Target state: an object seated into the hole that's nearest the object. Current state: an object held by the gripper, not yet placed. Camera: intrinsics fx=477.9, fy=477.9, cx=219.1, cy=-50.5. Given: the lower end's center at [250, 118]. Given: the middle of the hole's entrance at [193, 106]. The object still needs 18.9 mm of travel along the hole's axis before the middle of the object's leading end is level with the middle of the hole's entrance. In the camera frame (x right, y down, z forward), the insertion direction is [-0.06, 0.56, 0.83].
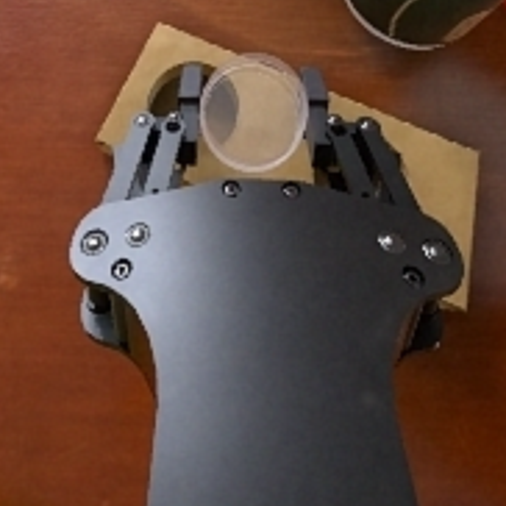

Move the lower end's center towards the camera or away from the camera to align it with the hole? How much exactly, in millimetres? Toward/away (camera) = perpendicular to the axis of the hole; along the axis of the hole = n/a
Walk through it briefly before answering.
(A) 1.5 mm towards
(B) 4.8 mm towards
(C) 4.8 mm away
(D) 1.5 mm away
Lower end at [250, 118], hole at [193, 106]
Gap along the axis ≈ 18.9 mm
Pushed straight in, it lands at [245, 131]
Its miss has a component of 12.1 px towards the camera
Scale that way ≈ 2.52 px/mm
Offset = 12.1 / 2.52 = 4.8 mm
Answer: C

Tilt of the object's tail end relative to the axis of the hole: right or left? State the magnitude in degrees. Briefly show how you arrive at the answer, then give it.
Lower end at [250, 118]
20 mm back along its center line: [254, 106]
If it were straight, that would be at [257, 102]
The difference has a component of 2.2 px left
At about 3.03 px/mm, that's 2.2 / 3.03 = 0.7 mm
Its tail end leans asin(0.7 / 20) = 2° that way, so its lower end points right
Answer: 2° left

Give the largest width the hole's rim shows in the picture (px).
95

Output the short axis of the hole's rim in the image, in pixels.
93

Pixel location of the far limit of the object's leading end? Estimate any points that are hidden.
[258, 73]

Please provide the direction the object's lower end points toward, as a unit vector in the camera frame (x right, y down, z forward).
[-0.01, 0.51, 0.86]

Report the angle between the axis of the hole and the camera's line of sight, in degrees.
16
